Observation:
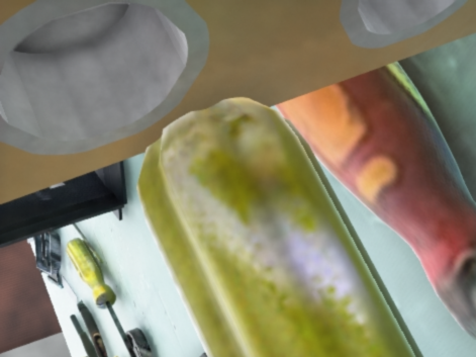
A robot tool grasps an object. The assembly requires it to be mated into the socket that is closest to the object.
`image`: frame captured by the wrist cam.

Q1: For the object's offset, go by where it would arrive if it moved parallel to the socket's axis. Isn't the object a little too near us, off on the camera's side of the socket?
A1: No

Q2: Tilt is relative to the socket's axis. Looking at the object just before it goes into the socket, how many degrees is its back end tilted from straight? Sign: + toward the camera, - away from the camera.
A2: -9°

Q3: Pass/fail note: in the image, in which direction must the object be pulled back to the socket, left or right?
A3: Left

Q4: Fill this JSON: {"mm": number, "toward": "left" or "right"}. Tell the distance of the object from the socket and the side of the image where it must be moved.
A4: {"mm": 8, "toward": "left"}

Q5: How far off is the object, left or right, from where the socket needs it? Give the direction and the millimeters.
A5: 8 mm right
